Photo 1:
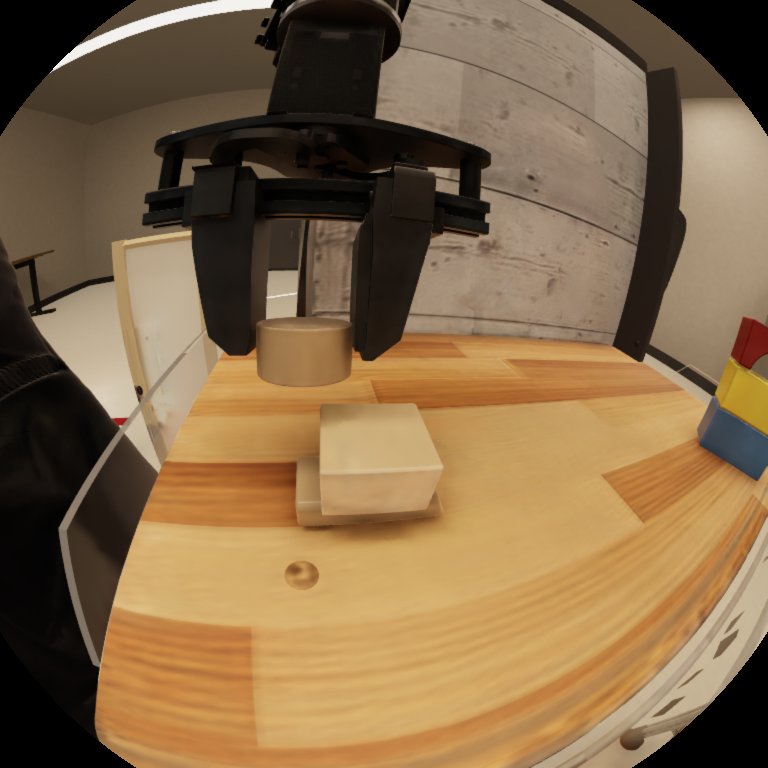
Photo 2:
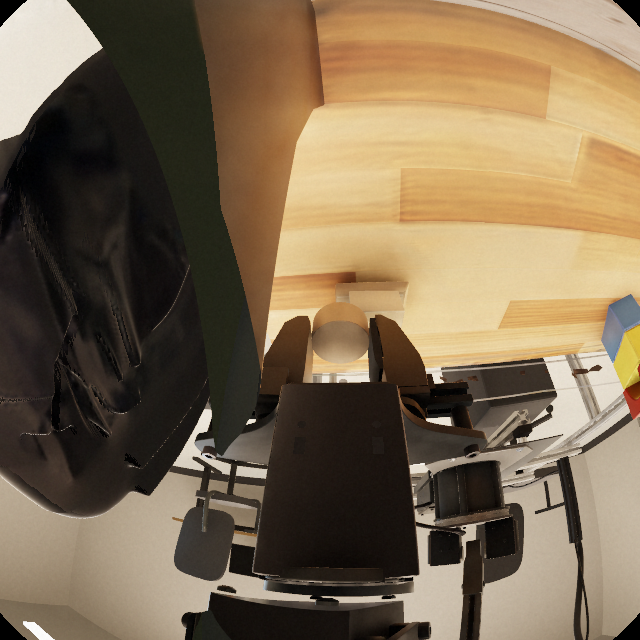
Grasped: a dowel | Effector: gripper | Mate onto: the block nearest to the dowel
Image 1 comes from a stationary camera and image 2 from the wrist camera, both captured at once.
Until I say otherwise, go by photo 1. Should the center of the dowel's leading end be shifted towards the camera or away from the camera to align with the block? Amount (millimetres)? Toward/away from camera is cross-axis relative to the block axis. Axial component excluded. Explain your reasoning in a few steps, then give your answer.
Photo 1: leading end at (304, 372), block at (375, 431)
Photo 2: leading end at (340, 324), block at (375, 329)
Let g be the gap along the axis, d the offset away from photo 1's camera, and s the offset to the right in photo 1
s ≈ -19.9 mm
In photo 1 it looks 14.5 mm out along the axis: 0.8 g + 0.59 d + 0.09 s = 14.5
In photo 2 it looks -4.4 mm out along the axis: 0.77 g - 0.63 d + 0.11 s = -4.4
Solving: g = 9.3 mm, d = 14.9 mm
Final answer: 14.9 mm towards
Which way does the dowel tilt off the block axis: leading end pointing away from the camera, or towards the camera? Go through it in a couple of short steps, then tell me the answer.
Leading end at (304, 372)
10 mm back along its center line: (304, 338)
If it were straight, that would be at (303, 339)
The difference has a component of 2.4 px away from the camera
At about 1.33 px/mm, that's 2.4 / 1.33 = 1.8 mm
Its tail end leans asin(1.8 / 10) = 10° that way, so its leading end points towards the camera
Final answer: Towards
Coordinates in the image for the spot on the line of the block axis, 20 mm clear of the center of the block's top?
(382, 362)
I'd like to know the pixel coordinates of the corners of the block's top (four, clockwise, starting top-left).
(320, 402), (416, 401), (445, 467), (318, 472)
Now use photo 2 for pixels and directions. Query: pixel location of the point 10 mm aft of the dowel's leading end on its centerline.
(340, 337)
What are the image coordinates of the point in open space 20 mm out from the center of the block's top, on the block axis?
(378, 359)
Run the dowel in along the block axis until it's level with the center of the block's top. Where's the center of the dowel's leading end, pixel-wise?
(340, 310)
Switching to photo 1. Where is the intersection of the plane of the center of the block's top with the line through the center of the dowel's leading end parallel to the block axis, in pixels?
(305, 400)
